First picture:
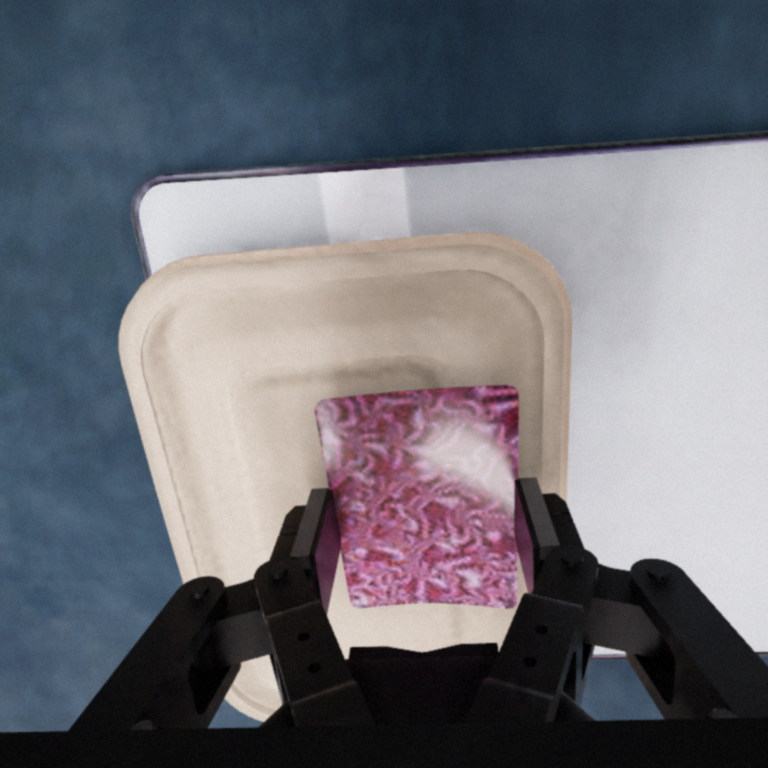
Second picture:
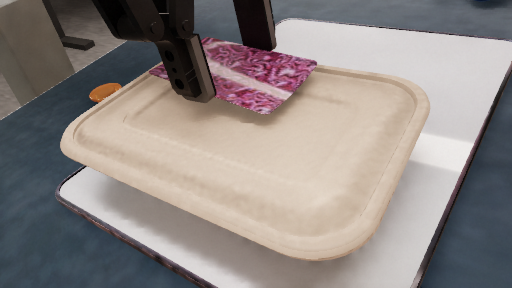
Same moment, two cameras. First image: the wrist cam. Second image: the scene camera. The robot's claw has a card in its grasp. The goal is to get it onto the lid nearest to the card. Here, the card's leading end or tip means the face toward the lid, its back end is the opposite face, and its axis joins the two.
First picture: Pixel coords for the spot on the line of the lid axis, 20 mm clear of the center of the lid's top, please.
(352, 575)

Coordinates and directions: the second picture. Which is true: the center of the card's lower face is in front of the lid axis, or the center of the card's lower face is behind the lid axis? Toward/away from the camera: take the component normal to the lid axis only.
Behind

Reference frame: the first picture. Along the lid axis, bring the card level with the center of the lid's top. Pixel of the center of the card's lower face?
(429, 487)

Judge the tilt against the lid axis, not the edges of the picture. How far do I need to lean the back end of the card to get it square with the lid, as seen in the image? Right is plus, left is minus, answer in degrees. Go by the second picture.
-5°

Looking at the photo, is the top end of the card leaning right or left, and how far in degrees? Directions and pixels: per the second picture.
Right, 5°

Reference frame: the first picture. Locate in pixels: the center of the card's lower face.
(429, 507)

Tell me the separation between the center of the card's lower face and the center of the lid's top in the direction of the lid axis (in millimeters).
11.0

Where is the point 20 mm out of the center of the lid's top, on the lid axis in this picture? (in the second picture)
(229, 84)

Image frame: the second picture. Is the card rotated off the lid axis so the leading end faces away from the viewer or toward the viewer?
Away

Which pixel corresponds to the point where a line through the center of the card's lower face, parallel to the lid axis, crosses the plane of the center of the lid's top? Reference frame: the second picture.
(237, 87)

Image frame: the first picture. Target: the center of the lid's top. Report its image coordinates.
(358, 535)

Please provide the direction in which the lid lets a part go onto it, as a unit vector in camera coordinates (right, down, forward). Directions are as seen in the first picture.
[0.06, -0.43, 0.90]

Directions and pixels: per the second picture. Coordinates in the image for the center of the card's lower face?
(234, 71)

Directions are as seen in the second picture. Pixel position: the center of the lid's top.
(236, 115)
